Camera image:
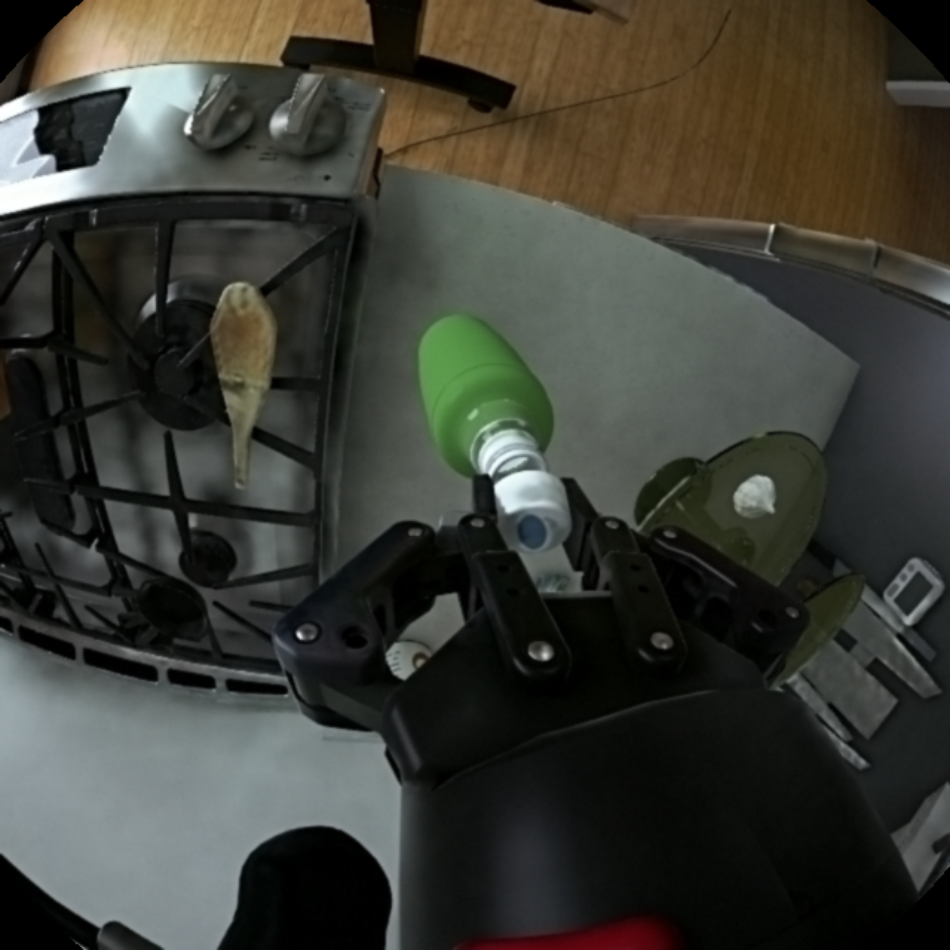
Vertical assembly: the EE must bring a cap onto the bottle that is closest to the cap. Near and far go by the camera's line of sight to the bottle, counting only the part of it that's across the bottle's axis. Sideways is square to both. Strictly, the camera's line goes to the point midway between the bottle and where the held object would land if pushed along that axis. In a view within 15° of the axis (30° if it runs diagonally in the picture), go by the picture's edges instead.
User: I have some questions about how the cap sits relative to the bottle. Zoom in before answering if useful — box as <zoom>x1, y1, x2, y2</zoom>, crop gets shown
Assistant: <zoom>440, 410, 600, 570</zoom>
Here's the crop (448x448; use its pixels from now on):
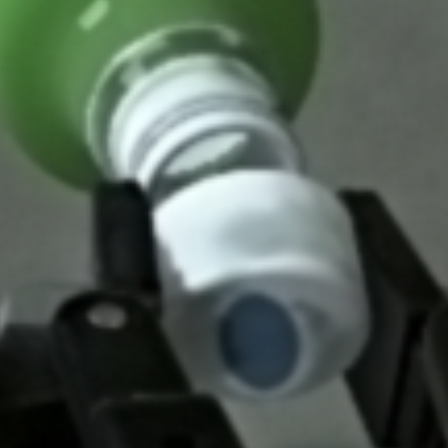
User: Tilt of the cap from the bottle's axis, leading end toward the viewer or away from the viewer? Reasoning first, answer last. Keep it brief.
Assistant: Leading end at (245, 248)
10 mm back along its center line: (253, 303)
If it were straight, that would be at (265, 291)
The difference has a component of 7.2 px away from the viewer
At about 5.67 px/mm, that's 7.2 / 5.67 = 1.3 mm
Its tail end leans asin(1.3 / 10) = 7° that way, so its leading end points toward the viewer
So: toward
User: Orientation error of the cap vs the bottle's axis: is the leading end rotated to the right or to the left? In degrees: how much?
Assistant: 12° right
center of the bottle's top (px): (226, 198)
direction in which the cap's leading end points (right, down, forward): [-0.03, -0.69, 0.72]
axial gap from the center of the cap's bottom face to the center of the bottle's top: 15.1 mm
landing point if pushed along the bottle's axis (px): (218, 190)
